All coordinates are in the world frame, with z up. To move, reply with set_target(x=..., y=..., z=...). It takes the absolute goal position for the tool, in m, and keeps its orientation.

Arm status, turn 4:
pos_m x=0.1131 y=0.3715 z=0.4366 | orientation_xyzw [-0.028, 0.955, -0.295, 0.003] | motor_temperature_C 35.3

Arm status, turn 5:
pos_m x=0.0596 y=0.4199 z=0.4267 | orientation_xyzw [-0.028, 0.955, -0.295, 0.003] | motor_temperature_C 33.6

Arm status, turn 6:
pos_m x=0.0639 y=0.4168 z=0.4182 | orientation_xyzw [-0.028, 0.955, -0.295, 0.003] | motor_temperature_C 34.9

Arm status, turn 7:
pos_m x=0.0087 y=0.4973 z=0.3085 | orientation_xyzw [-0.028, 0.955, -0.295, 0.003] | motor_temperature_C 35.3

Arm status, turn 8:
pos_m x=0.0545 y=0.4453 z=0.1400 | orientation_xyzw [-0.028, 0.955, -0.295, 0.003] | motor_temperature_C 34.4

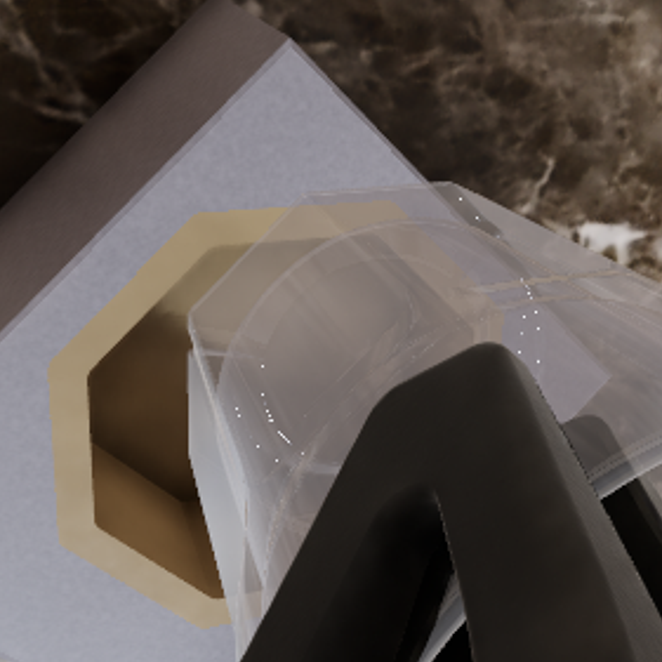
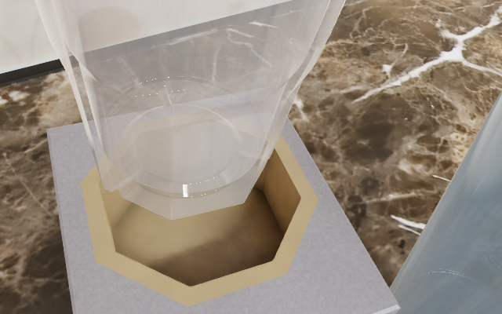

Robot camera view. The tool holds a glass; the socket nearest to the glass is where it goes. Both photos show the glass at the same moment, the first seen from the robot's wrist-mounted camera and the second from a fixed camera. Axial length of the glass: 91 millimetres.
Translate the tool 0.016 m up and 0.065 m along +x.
set_target(x=0.1195, y=0.4453, z=0.1560)

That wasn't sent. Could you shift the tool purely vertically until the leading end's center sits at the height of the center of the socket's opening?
set_target(x=0.0545, y=0.4453, z=0.1350)

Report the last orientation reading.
[-0.028, 0.955, -0.295, 0.003]
